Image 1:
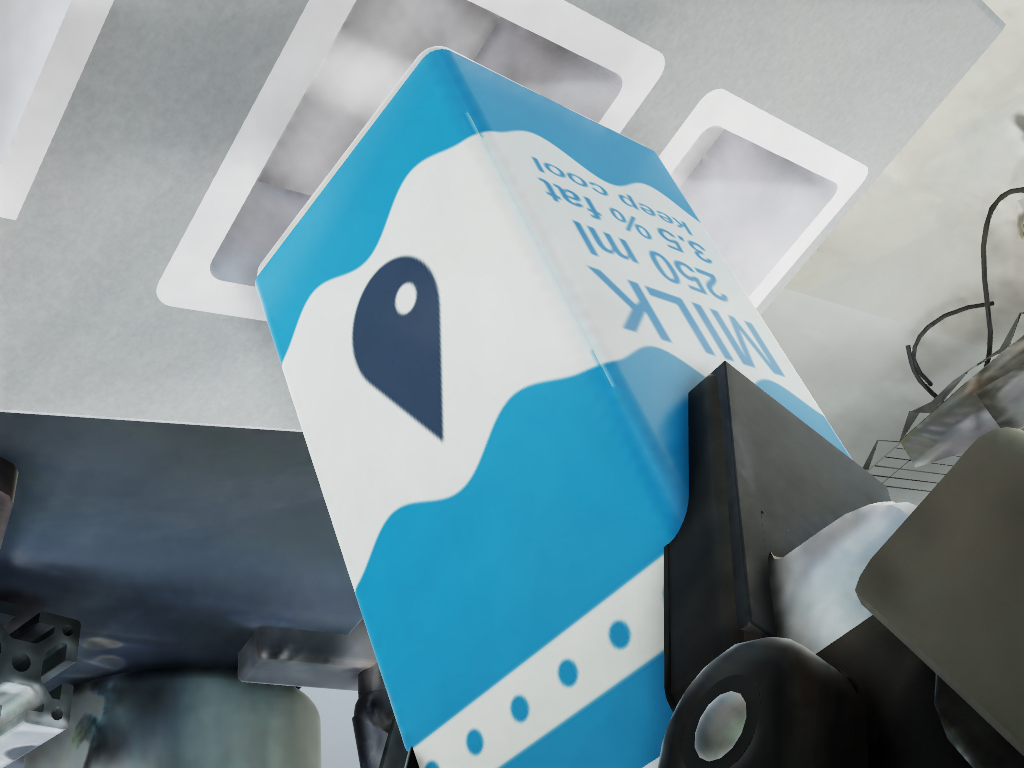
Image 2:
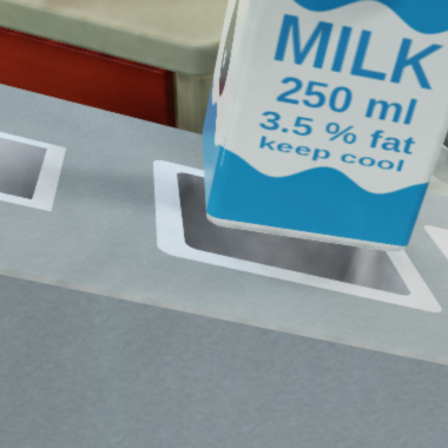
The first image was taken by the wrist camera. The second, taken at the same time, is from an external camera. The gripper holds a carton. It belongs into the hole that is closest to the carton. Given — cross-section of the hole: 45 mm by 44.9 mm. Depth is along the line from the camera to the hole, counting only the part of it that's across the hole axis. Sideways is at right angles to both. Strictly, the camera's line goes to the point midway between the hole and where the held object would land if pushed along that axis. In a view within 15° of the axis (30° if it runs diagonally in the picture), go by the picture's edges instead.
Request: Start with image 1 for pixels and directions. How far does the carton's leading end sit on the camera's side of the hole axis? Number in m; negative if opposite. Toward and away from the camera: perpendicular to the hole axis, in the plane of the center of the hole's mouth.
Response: 0.0001
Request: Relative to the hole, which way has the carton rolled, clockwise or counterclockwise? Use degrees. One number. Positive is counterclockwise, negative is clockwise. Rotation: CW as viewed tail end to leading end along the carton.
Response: 0
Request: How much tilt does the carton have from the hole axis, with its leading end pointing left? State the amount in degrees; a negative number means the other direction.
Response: -10
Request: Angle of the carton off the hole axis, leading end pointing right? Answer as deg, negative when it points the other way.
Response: 10
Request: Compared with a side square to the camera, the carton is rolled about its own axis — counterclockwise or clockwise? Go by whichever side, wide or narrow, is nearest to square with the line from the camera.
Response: counterclockwise
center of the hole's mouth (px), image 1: (426, 173)
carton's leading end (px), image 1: (453, 205)
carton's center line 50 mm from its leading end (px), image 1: (612, 536)
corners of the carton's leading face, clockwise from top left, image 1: (424, 30), (648, 142), (473, 330), (246, 272)
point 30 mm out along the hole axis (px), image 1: (544, 320)
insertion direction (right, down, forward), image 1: [-0.50, -0.68, 0.54]
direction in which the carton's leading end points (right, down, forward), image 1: [-0.36, -0.77, 0.53]
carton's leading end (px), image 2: (296, 196)
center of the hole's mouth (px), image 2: (286, 229)
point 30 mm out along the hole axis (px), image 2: (330, 89)
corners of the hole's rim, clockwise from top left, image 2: (175, 170), (363, 215), (414, 297), (185, 247)
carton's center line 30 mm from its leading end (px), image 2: (333, 55)
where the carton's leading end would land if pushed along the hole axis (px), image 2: (286, 229)
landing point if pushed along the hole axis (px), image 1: (427, 172)
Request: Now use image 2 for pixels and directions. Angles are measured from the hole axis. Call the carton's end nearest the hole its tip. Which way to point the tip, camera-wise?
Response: Toward the camera.
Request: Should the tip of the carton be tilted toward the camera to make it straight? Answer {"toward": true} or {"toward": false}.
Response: {"toward": true}
